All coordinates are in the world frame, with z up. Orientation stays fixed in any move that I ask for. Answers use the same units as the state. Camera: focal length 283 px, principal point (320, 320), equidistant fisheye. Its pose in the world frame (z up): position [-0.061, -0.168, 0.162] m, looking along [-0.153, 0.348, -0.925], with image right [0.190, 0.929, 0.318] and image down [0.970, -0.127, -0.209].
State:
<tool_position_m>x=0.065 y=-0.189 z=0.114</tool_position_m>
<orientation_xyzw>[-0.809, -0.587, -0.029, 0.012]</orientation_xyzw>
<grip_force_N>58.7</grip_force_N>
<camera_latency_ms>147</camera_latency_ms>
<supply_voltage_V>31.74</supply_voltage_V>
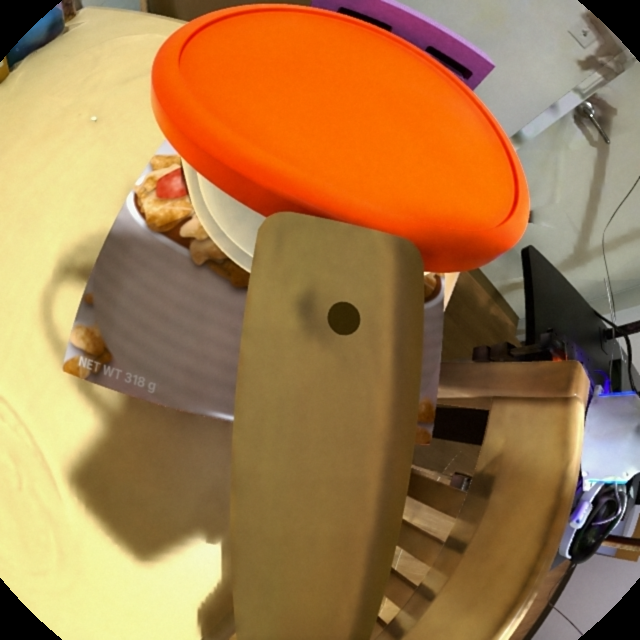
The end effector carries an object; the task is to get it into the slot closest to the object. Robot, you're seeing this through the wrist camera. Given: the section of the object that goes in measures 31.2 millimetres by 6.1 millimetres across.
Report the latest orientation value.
[-0.809, -0.587, -0.029, 0.012]
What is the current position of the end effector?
x=0.065 y=-0.189 z=0.114
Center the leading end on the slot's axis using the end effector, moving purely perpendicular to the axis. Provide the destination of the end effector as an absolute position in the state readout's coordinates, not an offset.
x=0.060 y=-0.200 z=0.110
